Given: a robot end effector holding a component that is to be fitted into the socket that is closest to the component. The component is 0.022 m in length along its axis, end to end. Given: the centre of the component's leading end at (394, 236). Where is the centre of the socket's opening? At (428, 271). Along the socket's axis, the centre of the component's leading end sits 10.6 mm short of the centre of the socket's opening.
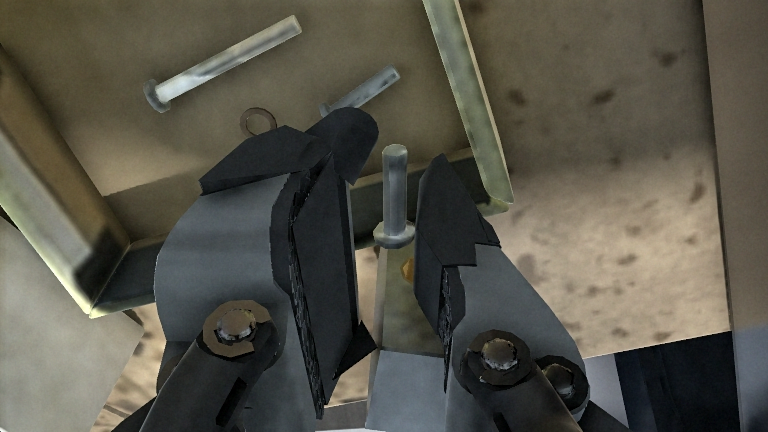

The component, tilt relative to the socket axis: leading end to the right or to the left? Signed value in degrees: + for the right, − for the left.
8
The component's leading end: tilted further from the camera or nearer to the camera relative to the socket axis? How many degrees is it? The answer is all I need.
7° further
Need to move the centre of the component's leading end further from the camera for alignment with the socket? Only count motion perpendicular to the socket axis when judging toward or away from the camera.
Yes
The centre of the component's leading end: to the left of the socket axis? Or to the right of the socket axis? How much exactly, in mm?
9 mm left
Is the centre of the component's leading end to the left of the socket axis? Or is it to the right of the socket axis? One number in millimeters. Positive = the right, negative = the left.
-9
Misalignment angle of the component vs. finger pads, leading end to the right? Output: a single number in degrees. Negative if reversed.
-1
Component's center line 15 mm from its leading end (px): (394, 181)
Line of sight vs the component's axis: 49°
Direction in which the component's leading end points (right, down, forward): [0.01, 0.78, 0.63]
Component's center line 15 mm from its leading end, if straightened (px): (405, 178)
